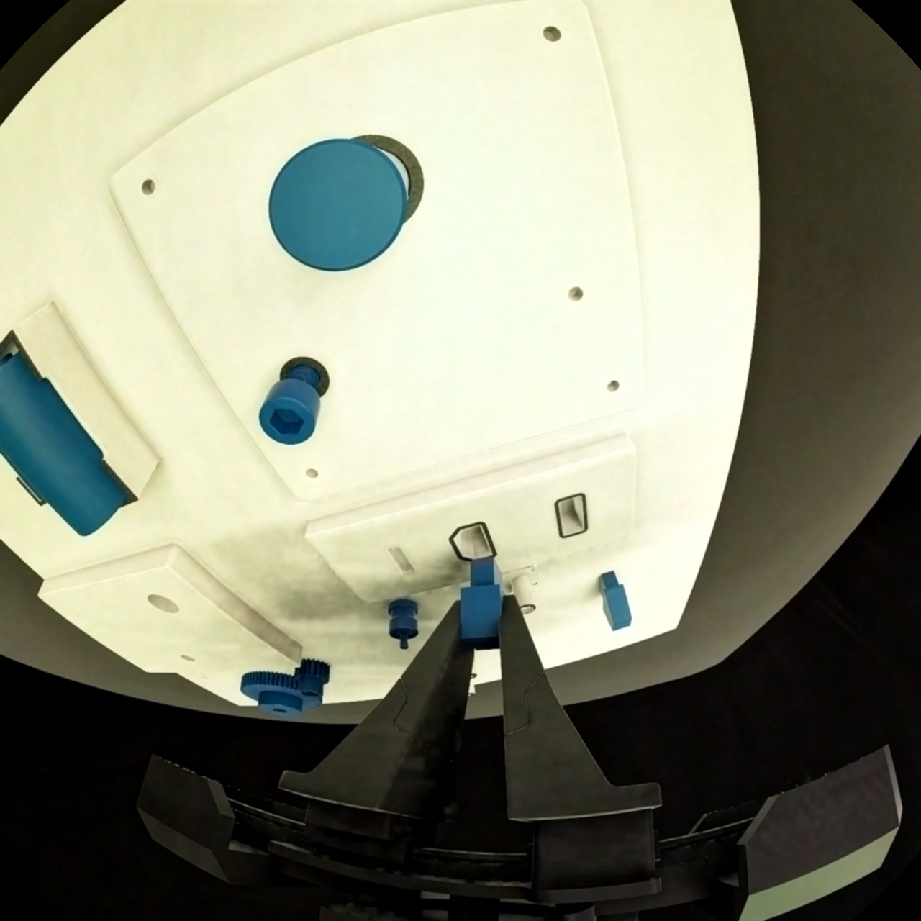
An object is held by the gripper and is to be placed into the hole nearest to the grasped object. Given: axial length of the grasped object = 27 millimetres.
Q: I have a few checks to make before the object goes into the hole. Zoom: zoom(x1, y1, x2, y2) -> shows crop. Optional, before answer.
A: zoom(340, 490, 570, 720)
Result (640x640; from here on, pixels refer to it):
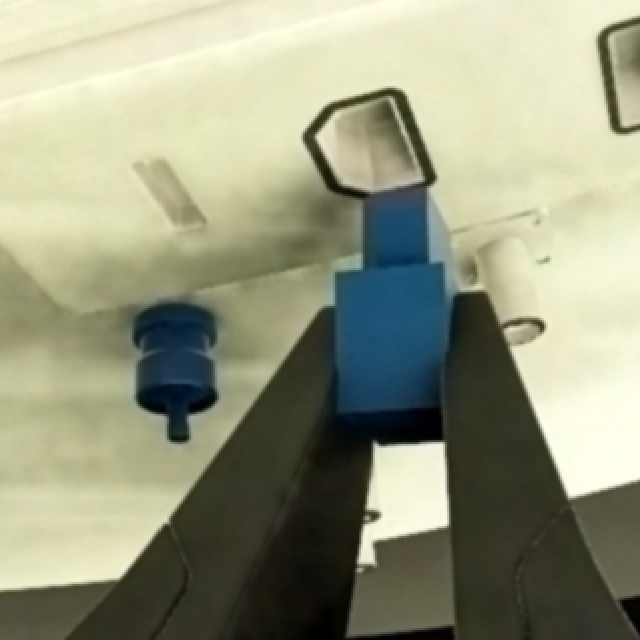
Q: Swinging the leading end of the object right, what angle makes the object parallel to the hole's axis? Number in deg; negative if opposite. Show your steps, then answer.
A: Leading end at [407, 214]
20 mm back along its center line: [411, 373]
If it were straight, that would be at [432, 359]
The difference has a component of 23.6 px left
At about 8.9 px/mm, that's 23.6 / 8.9 = 2.7 mm
Its back end leans asin(2.7 / 20) = 8° that way, so its leading end points right
Final answer: -8
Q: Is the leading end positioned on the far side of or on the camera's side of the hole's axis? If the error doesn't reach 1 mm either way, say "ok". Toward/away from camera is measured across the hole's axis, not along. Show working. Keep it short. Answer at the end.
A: Leading end at [407, 214], hole at [369, 151]
Gap along the axis ≈ 12.3 mm
Pushed straight in, it lands at [393, 136]
Its miss has a component of 11.0 px towards the camera
Scale that way ≈ 4.66 px/mm
Offset = 11.0 / 4.66 = 2.4 mm
Final answer: Camera's side
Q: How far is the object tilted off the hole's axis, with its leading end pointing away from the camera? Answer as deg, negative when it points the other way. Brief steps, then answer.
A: If it were straight, the object would be seen about 57° from end-on
It's seen about 68° from end-on
Its back end leans 68 - 57 = 11° away from the camera, so its leading end points towards the camera
Final answer: -11
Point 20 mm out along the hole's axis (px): [390, 282]
